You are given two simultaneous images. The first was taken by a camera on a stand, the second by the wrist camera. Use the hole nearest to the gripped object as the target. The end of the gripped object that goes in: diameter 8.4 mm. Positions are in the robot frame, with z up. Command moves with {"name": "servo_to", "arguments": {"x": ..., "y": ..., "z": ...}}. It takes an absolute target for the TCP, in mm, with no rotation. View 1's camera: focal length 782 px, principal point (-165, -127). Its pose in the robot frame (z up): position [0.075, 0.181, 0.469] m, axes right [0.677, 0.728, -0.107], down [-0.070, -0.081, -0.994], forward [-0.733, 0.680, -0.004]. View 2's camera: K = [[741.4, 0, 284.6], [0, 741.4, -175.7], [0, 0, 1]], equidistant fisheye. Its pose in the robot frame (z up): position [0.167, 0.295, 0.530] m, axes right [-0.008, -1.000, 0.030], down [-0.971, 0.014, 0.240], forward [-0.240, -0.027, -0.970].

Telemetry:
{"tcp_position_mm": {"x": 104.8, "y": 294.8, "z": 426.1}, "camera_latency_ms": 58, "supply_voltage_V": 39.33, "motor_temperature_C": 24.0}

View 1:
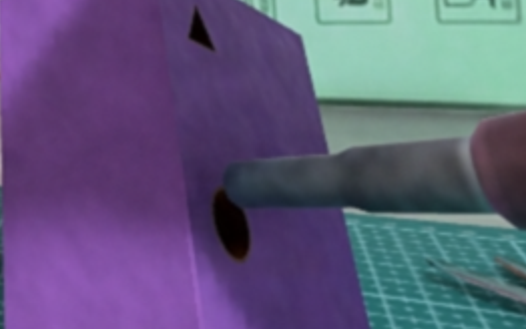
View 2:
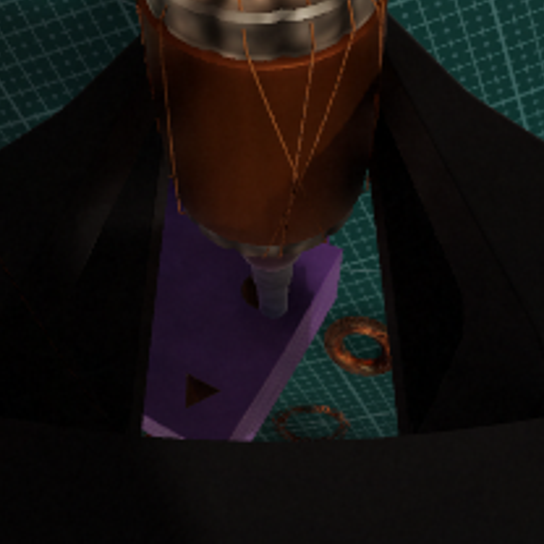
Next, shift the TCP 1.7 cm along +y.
{"name": "servo_to", "arguments": {"x": 104.8, "y": 311.8, "z": 426.1}}
